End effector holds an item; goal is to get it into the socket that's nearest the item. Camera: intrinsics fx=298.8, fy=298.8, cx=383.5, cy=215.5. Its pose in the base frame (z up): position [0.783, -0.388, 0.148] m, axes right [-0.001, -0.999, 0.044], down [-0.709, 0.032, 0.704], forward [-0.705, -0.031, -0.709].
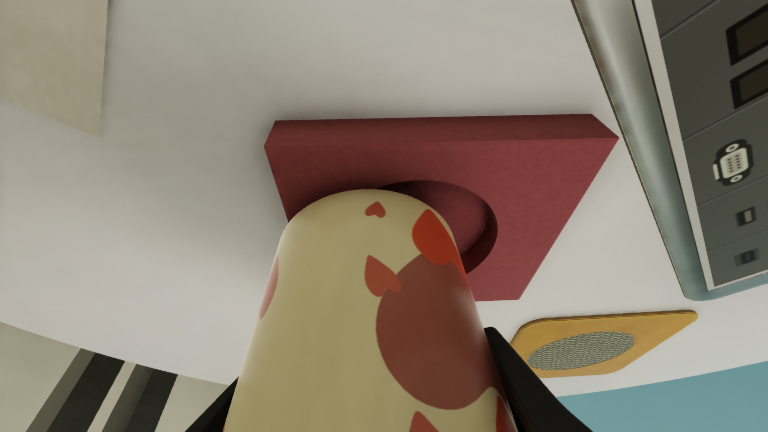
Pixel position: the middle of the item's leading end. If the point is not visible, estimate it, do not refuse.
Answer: [368, 253]
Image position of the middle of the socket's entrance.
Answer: [412, 246]
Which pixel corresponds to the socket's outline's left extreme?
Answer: [328, 252]
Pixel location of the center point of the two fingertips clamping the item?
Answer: [368, 359]
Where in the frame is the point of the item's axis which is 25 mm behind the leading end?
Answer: [369, 300]
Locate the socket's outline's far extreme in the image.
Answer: [411, 290]
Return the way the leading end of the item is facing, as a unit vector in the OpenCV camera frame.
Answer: [-0.05, -0.67, 0.74]
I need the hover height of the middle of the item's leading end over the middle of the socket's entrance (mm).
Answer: 3.7 mm
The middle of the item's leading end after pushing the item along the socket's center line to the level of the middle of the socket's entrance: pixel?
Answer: [368, 247]
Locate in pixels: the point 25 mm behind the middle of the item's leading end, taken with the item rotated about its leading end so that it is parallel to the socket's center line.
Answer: [368, 301]
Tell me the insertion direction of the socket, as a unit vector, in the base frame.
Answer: [0.00, 0.00, -1.00]
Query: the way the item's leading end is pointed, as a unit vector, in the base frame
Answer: [-0.05, 0.01, -1.00]
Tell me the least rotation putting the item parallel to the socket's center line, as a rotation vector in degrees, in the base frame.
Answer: [-1, -3, 0]
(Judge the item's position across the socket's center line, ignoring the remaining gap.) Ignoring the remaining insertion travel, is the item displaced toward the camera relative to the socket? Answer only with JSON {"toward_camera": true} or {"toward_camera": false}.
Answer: {"toward_camera": true}
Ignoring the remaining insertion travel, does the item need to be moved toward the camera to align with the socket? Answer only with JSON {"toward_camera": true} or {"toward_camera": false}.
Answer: {"toward_camera": false}
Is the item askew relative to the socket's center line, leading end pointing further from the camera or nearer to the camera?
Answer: further
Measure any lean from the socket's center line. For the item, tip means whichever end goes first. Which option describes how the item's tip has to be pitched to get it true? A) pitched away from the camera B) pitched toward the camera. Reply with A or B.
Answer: B
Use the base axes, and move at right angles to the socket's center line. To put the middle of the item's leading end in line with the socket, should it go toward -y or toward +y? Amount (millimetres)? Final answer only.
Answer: -y, 21.2 mm
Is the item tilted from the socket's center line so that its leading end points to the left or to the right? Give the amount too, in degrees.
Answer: left, 1°
